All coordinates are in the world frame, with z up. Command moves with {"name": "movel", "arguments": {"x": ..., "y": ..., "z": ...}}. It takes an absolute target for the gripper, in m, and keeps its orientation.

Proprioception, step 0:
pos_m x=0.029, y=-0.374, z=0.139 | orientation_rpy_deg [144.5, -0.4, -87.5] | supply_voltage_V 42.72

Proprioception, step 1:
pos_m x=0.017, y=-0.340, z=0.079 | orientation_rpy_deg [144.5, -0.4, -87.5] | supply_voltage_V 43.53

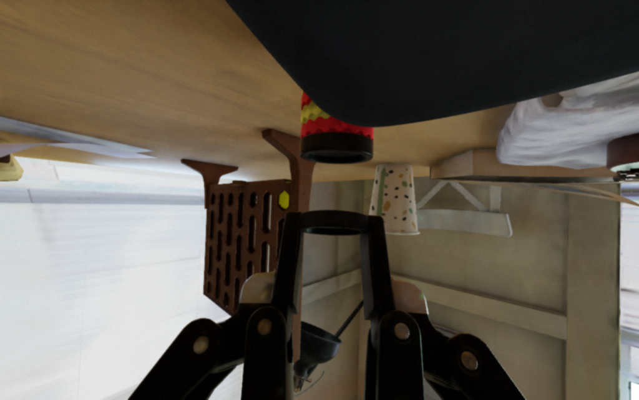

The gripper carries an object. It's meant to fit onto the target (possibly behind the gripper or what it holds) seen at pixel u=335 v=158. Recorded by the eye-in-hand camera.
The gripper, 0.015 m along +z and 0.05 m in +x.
{"name": "movel", "arguments": {"x": 0.067, "y": -0.340, "z": 0.094}}

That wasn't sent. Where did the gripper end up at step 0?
x=0.029, y=-0.374, z=0.139

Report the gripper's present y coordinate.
-0.340
